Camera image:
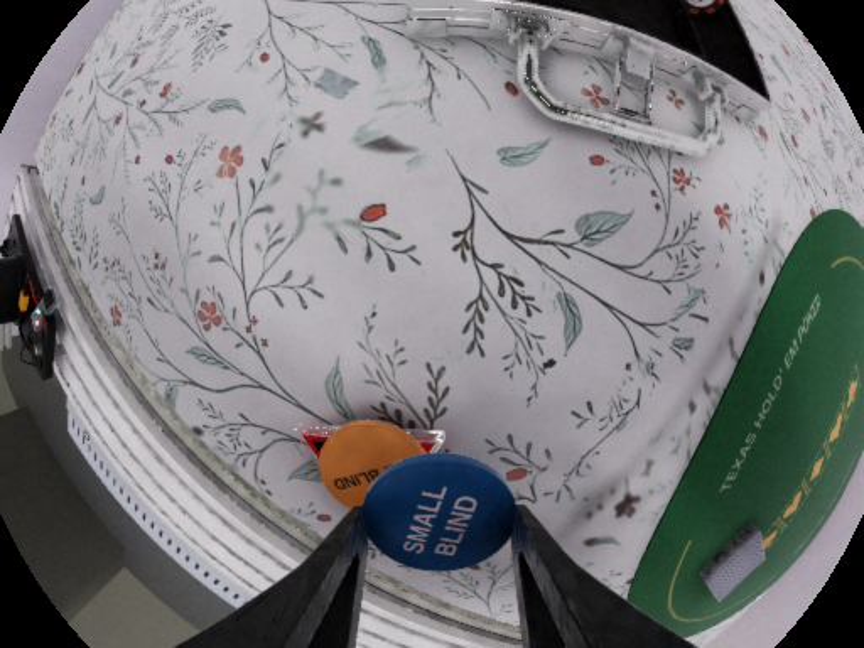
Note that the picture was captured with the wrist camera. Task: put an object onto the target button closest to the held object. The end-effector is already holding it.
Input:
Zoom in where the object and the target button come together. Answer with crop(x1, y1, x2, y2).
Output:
crop(190, 198, 640, 648)
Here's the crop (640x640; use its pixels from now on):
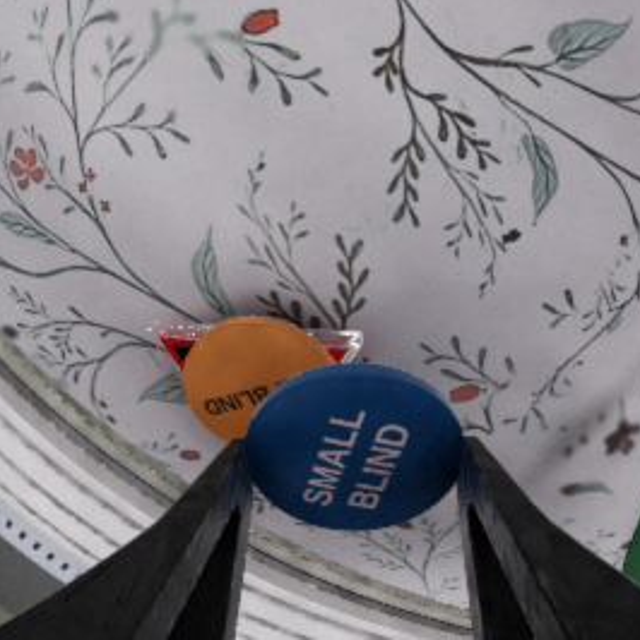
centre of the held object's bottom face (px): (354, 449)
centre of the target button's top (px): (259, 395)
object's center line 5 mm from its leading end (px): (354, 463)
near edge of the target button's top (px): (270, 325)
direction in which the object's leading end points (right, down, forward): [0.02, -0.12, 0.99]
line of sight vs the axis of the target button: 36.9°
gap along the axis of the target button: 30 mm
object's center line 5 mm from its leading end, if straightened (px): (354, 463)
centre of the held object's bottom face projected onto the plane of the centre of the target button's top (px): (357, 381)
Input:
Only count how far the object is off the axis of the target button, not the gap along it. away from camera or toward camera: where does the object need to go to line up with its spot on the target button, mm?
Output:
away from camera, 12 mm
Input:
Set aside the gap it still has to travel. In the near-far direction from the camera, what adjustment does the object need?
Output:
Move it farther from the camera.
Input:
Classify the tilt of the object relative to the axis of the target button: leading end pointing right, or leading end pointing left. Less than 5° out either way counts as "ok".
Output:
ok
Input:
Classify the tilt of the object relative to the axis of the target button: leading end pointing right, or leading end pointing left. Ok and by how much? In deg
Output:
left, 1.0°
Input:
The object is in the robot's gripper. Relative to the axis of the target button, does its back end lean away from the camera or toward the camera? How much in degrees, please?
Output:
toward, 1.2°
